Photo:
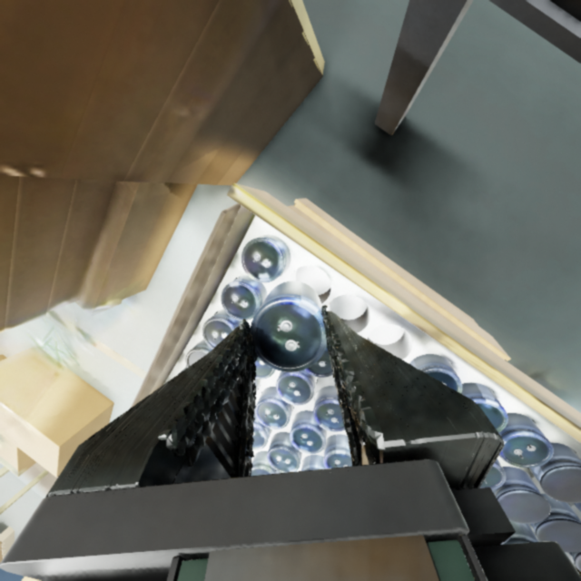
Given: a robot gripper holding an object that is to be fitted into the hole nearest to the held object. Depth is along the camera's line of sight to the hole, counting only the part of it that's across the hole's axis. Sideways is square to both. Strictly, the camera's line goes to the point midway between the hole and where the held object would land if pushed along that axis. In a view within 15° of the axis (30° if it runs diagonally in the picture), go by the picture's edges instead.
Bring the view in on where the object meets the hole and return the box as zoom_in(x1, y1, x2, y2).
zoom_in(180, 220, 350, 390)
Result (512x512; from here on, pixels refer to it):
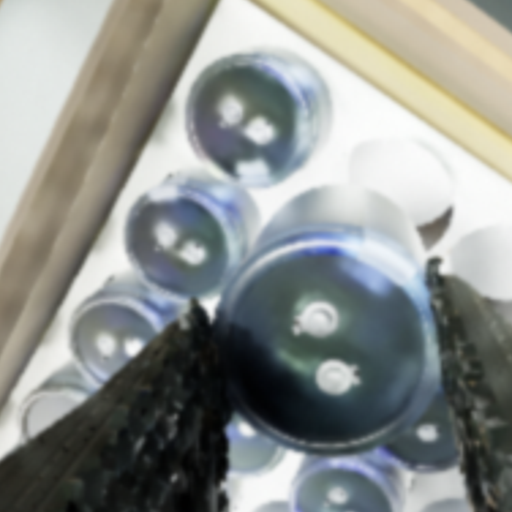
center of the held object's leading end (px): (340, 266)
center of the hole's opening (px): (388, 201)
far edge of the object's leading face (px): (302, 338)
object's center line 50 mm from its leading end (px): (327, 350)
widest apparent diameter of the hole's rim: 130 px
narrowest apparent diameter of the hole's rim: 122 px
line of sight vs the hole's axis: 19°
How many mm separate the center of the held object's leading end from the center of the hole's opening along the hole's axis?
Hard to tell at this size: probably 58 to 82 mm. A closer look would settle it.
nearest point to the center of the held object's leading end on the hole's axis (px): (346, 280)
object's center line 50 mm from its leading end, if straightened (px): (274, 380)
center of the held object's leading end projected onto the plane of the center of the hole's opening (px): (383, 191)
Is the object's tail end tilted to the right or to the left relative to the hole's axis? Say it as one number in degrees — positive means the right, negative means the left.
+6
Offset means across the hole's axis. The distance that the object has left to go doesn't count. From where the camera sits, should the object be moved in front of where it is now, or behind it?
behind
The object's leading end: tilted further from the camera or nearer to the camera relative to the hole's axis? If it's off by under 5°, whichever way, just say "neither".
further
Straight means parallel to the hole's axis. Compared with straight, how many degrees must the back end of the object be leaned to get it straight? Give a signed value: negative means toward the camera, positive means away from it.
+11°
